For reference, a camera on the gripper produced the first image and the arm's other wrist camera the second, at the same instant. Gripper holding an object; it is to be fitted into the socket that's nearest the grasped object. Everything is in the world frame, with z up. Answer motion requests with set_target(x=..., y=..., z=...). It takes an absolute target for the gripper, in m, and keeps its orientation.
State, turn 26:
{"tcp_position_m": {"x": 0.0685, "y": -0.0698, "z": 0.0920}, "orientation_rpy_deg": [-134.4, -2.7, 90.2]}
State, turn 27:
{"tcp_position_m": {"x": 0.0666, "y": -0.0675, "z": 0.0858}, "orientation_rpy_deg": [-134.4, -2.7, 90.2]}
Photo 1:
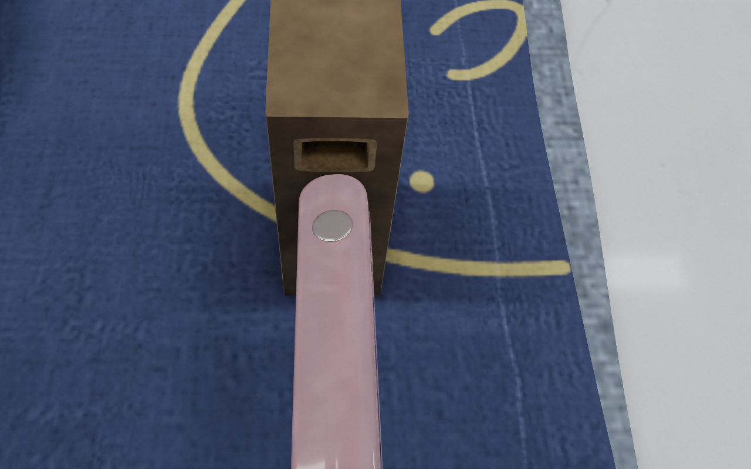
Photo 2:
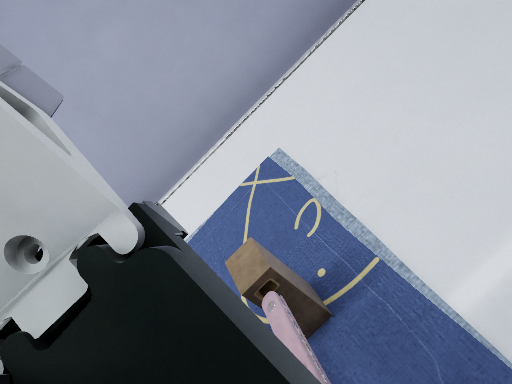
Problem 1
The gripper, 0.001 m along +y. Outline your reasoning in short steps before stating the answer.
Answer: Now at {"x": 0.0666, "y": -0.0675, "z": 0.0858}
Move by {"x": 0.0000, "y": 0.0010, "z": 0.0000}
x: 0.0666 + 0.0000 = 0.0666
y: -0.0675 + 0.0010 = -0.0665
z: 0.0858 + 0.0000 = 0.0858
Answer: set_target(x=0.0666, y=-0.0665, z=0.0858)

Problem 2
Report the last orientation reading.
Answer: [-134.4, -2.7, 90.2]

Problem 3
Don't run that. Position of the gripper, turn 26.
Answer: {"x": 0.0685, "y": -0.0698, "z": 0.0920}
